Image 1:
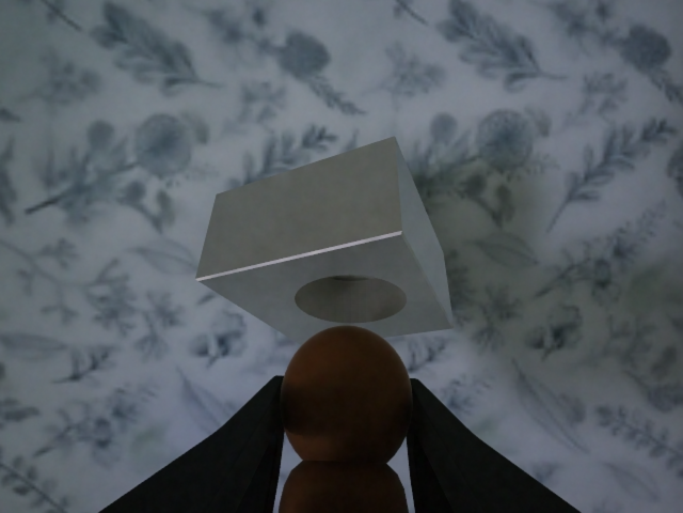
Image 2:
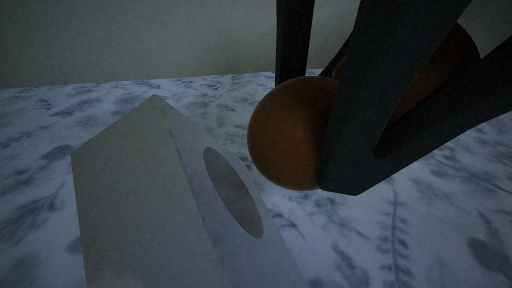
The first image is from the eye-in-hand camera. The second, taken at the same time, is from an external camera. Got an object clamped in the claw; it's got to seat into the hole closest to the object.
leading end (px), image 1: (347, 328)
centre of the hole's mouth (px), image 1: (350, 302)
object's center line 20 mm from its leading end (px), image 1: (346, 399)
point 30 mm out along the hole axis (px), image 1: (349, 398)
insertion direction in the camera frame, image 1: [0.02, -0.85, 0.53]
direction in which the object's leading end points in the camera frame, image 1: [0.03, -0.88, 0.48]
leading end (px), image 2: (253, 163)
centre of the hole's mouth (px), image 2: (235, 190)
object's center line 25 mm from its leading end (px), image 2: (320, 125)
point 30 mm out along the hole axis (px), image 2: (308, 143)
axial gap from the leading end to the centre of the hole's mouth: 11.4 mm
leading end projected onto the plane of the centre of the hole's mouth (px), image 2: (225, 182)
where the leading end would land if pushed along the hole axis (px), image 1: (348, 293)
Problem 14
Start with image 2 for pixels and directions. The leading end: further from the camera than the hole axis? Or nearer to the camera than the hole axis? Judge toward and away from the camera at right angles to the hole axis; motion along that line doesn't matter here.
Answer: nearer
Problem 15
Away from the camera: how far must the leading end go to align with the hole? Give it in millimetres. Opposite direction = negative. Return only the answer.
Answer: 4.8
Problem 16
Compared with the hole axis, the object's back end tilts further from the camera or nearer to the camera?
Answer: further
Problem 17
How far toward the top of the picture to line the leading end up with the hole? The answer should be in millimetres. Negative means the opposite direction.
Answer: -4.2
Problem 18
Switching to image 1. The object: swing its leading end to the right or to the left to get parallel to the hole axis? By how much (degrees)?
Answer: 1° left
